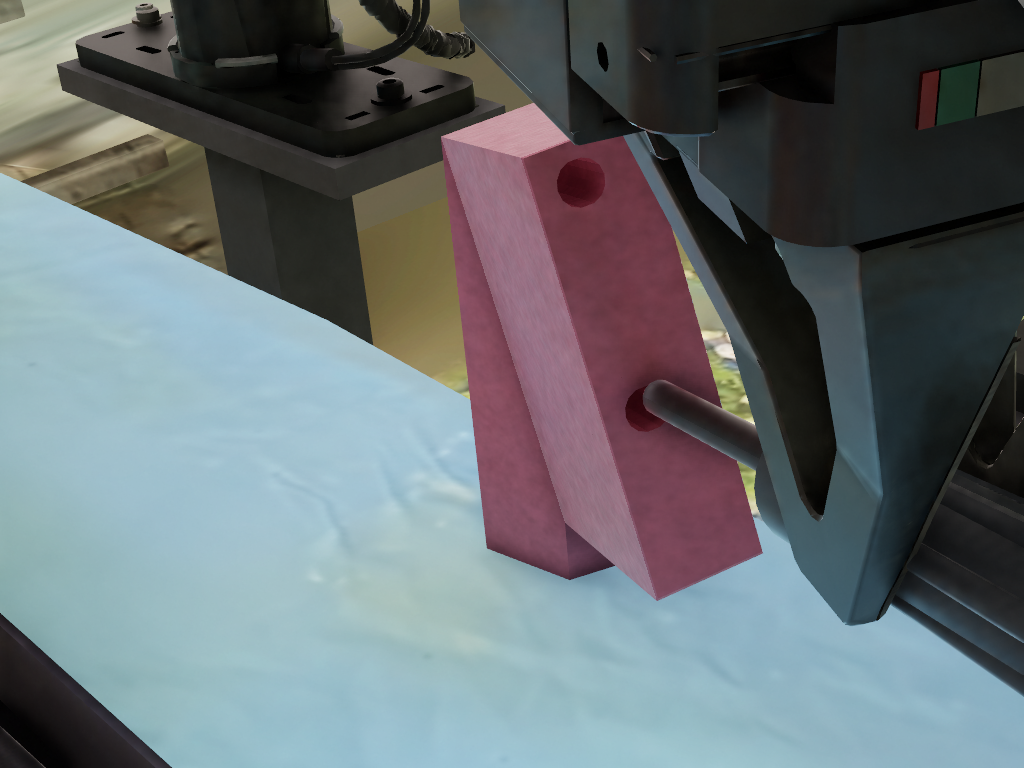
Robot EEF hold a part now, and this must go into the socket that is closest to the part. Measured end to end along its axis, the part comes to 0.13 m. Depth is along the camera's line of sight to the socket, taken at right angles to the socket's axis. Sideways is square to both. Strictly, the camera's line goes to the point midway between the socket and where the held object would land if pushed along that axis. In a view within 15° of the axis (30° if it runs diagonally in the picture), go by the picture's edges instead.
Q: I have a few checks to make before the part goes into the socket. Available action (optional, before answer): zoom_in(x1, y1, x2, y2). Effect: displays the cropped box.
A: zoom_in(600, 320, 760, 480)
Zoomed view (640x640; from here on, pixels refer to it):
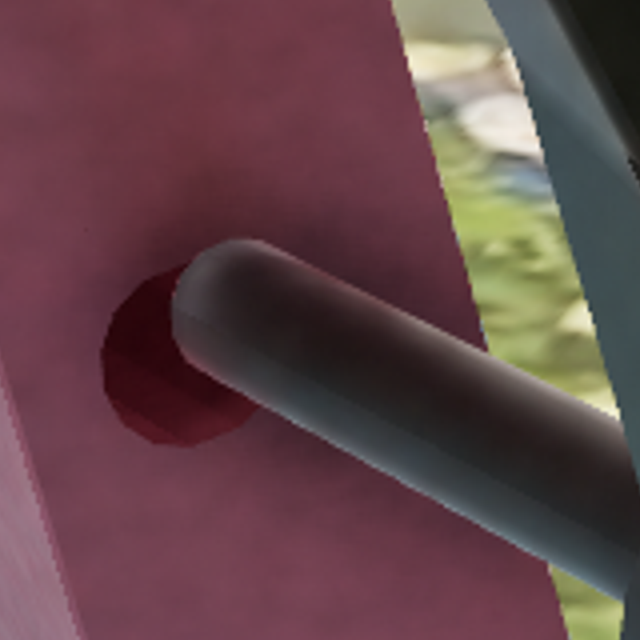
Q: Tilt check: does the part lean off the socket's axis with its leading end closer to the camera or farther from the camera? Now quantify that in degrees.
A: closer, 1°
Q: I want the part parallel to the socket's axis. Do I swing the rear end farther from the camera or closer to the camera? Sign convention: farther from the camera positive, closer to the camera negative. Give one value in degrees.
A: -1
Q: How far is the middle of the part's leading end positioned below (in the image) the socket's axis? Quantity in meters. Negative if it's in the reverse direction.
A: -0.003
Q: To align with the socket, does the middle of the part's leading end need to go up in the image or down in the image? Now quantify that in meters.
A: down, 0.003 m
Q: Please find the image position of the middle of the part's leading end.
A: (222, 300)
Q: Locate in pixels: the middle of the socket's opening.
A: (192, 354)
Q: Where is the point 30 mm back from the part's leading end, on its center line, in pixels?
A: (532, 474)
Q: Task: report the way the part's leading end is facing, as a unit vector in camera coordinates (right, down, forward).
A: [-0.33, -0.22, 0.92]
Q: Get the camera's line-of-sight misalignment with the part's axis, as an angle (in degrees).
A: 28°
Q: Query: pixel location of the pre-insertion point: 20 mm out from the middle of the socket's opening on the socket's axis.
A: (381, 464)
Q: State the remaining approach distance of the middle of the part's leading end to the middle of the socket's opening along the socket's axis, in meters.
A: 0.002 m
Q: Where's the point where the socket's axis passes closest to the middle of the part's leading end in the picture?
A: (208, 364)
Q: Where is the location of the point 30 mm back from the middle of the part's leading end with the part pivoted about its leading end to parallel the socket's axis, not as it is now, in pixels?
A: (522, 467)
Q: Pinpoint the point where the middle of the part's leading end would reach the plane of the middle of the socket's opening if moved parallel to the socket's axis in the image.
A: (205, 291)
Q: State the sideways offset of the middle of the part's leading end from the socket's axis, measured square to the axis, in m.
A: 0.003 m
